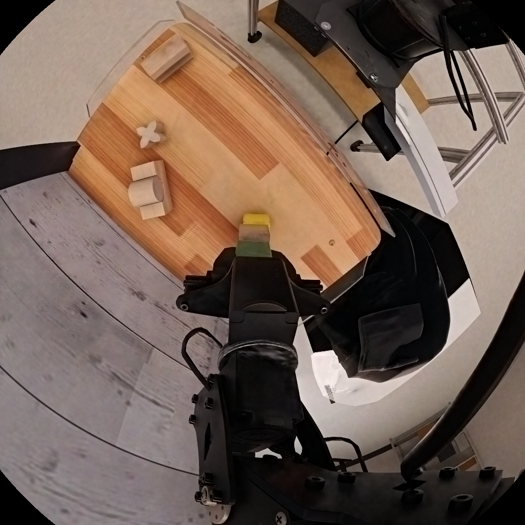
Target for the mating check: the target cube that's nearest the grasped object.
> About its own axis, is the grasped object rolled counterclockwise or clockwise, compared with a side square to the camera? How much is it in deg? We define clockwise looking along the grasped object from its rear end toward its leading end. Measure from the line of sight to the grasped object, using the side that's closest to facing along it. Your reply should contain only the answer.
Clockwise, 6°

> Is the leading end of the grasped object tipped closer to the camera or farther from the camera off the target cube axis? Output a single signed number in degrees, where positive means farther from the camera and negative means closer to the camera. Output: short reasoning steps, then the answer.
Leading end at (252, 254)
10 mm back along its center line: (252, 260)
If it were straight, that would be at (252, 259)
The difference has a component of 0.9 px farther from the camera
At about 1.04 px/mm, that's 0.9 / 1.04 = 0.9 mm
Its rear end leans asin(0.9 / 10) = 5° that way, so its leading end points closer to the camera
=> -5
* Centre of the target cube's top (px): (253, 247)
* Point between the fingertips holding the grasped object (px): (252, 259)
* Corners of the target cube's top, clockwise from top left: (238, 232), (270, 234), (268, 261), (238, 260)
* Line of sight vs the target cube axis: 23°
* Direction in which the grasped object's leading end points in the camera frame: [-0.06, -0.53, 0.85]
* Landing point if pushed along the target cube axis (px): (251, 247)
